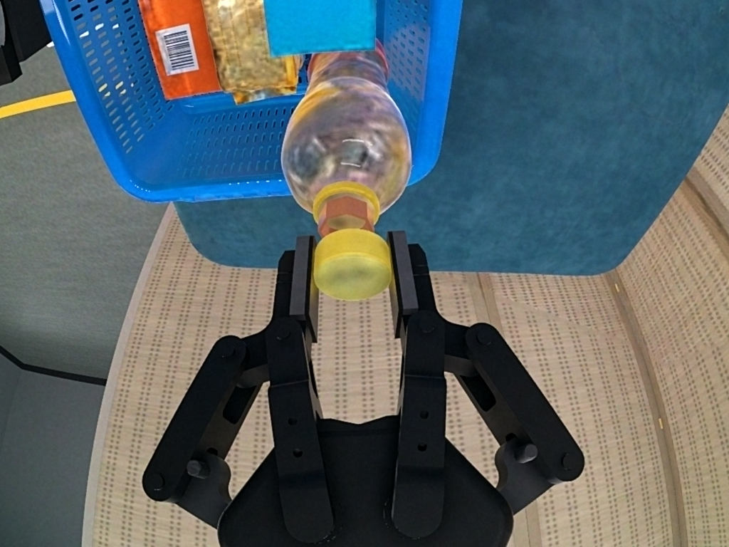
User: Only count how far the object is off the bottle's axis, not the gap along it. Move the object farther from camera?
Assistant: Yes
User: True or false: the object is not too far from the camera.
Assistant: True
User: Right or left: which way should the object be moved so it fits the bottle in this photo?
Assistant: left
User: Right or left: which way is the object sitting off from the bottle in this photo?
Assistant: right
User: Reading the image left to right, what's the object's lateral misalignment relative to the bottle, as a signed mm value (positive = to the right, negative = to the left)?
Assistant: +2.5 mm
